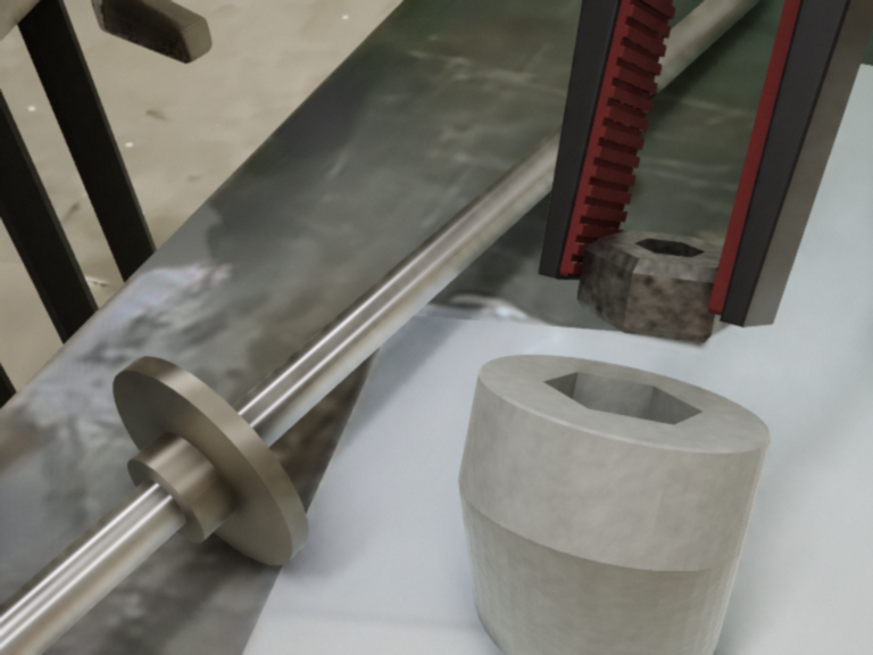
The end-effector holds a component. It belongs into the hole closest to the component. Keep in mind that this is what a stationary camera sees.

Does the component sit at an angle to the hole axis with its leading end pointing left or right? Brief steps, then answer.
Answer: Leading end at (656, 317)
10 mm back along its center line: (664, 272)
If it were straight, that would be at (666, 272)
The difference has a component of 2.0 px left
At about 4.8 px/mm, that's 2.0 / 4.8 = 0.4 mm
Its rear end leans asin(0.4 / 10) = 2° that way, so its leading end points right
Answer: right
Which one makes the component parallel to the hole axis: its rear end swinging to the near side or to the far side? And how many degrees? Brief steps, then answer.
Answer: If it were straight, the component would be seen about 81° from end-on
It's seen about 74° from end-on
Its rear end leans 81 - 74 = 7° to the near side, so its leading end points to the far side
Answer: far side, 7°
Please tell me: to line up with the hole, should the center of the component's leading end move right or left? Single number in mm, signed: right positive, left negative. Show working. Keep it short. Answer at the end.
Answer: Leading end at (656, 317), hole at (622, 396)
Gap along the axis ≈ 19.1 mm
Pushed straight in, it lands at (637, 401)
Its miss has a component of 15.5 px right
Scale that way ≈ 4.64 px/mm
Offset = 15.5 / 4.64 = 3.3 mm
Answer: -3.3
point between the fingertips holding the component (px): (657, 284)
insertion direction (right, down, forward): [-0.17, 0.96, 0.21]
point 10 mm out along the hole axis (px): (632, 353)
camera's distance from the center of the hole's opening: 23.9 cm
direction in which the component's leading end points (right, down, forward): [-0.11, 0.94, 0.32]
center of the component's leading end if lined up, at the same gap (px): (641, 313)
